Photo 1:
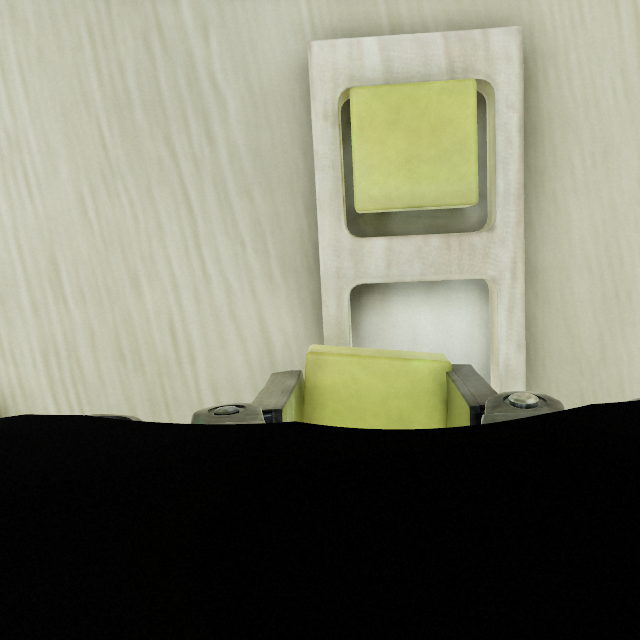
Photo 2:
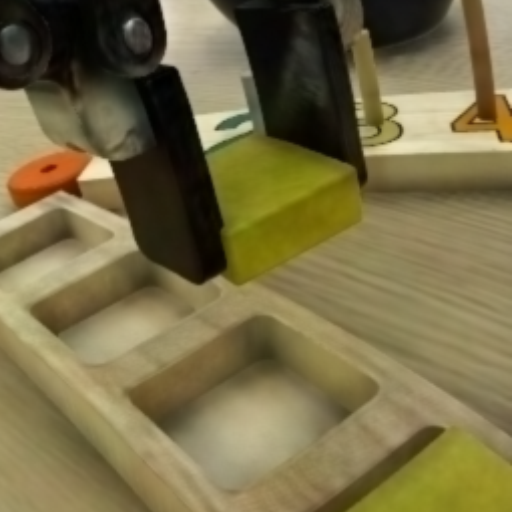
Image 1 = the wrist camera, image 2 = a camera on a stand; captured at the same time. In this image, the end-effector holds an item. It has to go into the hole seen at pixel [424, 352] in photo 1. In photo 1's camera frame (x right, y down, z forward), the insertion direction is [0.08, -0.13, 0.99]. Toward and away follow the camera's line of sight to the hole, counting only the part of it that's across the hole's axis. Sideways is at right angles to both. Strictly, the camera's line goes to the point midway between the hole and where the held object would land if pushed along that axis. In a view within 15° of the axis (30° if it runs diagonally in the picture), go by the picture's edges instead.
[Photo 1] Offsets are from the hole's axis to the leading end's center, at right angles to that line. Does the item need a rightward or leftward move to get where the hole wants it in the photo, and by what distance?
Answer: Rightward, 13.7 mm
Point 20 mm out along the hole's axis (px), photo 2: [238, 300]
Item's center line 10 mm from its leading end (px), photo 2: [245, 178]
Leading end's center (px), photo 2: [256, 226]
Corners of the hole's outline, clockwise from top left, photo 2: [121, 392], [262, 309], [387, 387], [229, 497]
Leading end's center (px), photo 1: [372, 414]
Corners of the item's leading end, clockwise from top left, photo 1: [309, 343], [446, 352], [434, 483], [302, 473]
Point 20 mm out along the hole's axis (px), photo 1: [431, 367]
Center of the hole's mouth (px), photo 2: [251, 390]
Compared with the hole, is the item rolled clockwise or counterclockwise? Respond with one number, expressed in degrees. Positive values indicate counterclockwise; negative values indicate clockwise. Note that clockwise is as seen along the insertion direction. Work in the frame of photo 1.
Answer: -6
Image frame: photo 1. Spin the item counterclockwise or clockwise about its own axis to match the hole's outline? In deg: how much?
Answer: Counterclockwise, 6°
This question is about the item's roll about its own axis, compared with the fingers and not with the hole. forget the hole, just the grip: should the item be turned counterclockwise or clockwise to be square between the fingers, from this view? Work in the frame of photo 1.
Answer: counterclockwise
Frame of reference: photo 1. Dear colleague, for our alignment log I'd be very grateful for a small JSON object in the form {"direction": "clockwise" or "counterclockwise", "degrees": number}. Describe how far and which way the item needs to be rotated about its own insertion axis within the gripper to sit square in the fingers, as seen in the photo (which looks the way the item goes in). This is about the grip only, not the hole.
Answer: {"direction": "counterclockwise", "degrees": 7}
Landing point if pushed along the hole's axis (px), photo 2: [273, 338]
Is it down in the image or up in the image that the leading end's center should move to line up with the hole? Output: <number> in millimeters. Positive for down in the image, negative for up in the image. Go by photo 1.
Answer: -10.1
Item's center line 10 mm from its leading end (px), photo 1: [373, 427]
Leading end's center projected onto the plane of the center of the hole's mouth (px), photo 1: [372, 388]
